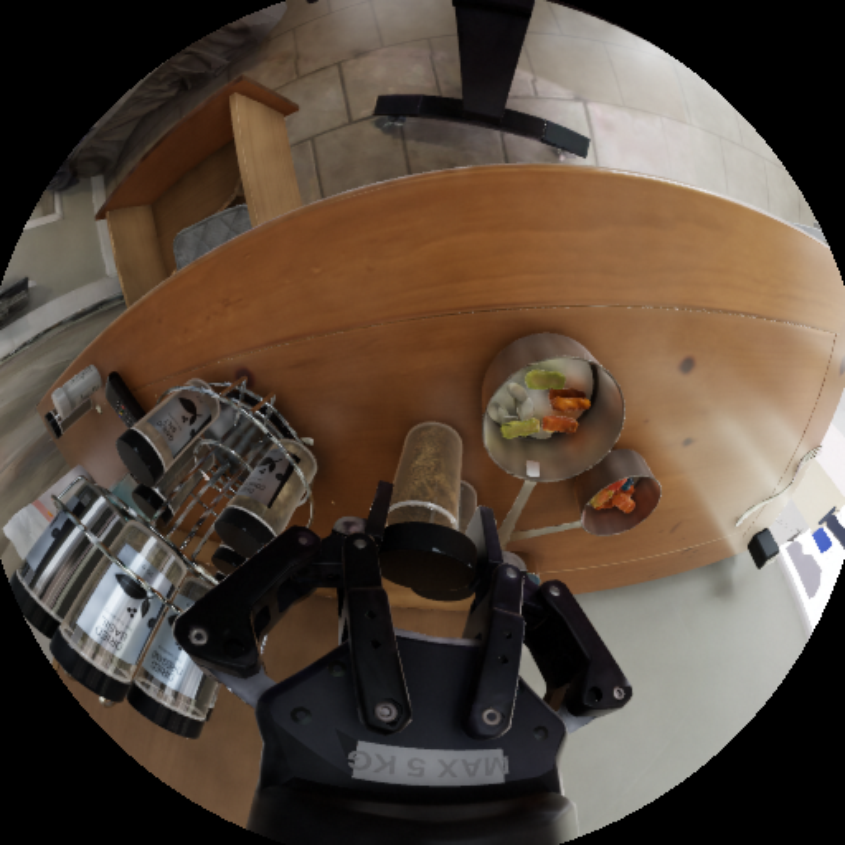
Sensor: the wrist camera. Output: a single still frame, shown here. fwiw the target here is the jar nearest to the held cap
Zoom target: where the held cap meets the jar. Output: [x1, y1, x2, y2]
[310, 370, 540, 600]
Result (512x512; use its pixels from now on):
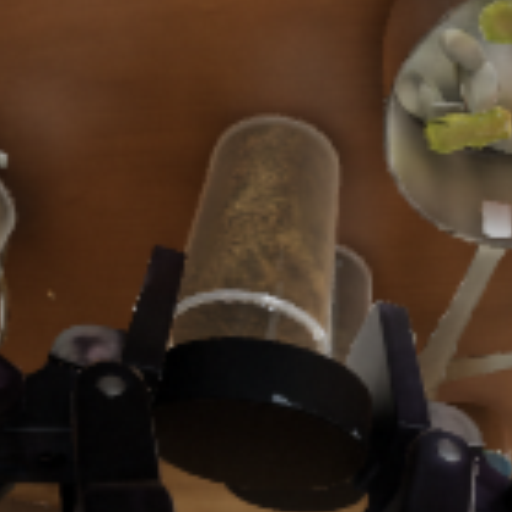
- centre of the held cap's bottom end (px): (259, 396)
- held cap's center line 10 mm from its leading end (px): (251, 440)
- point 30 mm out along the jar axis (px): (224, 454)
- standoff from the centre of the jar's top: 28 mm
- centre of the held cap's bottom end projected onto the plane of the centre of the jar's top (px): (274, 292)
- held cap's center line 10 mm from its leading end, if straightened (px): (252, 439)
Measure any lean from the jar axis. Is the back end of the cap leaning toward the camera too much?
No
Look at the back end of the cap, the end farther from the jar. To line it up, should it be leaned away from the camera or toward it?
Toward it
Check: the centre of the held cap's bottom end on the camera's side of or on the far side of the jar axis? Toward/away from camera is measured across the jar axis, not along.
camera's side
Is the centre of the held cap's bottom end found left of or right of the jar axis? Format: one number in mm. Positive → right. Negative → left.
5
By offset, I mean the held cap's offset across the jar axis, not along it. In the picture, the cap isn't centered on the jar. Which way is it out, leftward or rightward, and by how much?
Rightward, 5 mm
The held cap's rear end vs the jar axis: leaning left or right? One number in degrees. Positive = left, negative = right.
0.6
